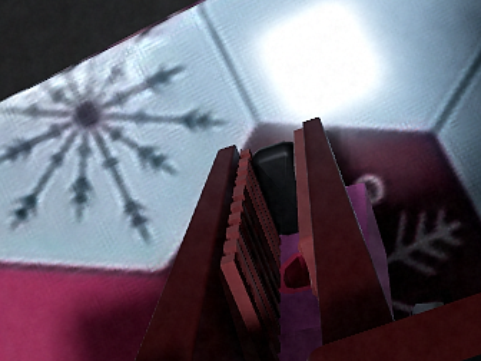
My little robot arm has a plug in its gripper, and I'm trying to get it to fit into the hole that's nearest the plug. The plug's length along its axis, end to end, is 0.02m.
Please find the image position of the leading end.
[301, 229]
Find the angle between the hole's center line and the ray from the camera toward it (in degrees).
51°
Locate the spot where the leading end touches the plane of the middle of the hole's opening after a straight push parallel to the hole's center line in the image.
[319, 279]
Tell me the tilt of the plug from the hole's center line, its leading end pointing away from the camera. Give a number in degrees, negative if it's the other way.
-9
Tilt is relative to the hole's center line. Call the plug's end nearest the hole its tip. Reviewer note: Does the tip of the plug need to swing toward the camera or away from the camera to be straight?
The tip needs to swing 9° away from the camera.
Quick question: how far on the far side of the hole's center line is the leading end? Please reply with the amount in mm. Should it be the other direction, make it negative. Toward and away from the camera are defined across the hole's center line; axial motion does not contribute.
-4
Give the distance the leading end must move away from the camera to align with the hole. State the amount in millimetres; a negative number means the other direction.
4
